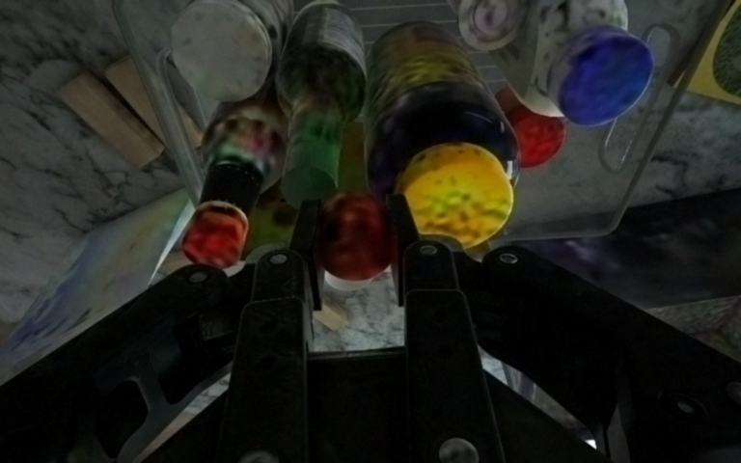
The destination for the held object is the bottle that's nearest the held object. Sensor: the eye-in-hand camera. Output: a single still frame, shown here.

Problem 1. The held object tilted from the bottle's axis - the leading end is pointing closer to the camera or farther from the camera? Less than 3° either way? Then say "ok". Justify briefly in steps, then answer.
Leading end at (354, 220)
10 mm back along its center line: (354, 238)
If it were straight, that would be at (354, 240)
The difference has a component of 2.0 px closer to the camera
At about 2.2 px/mm, that's 2.0 / 2.2 = 0.9 mm
Its back end leans asin(0.9 / 10) = 5° that way, so its leading end points farther from the camera
Answer: farther
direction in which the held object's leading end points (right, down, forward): [-0.05, -0.60, 0.80]
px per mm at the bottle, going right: 2.7
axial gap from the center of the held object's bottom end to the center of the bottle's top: 16.3 mm
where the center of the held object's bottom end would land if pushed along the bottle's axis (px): (353, 192)
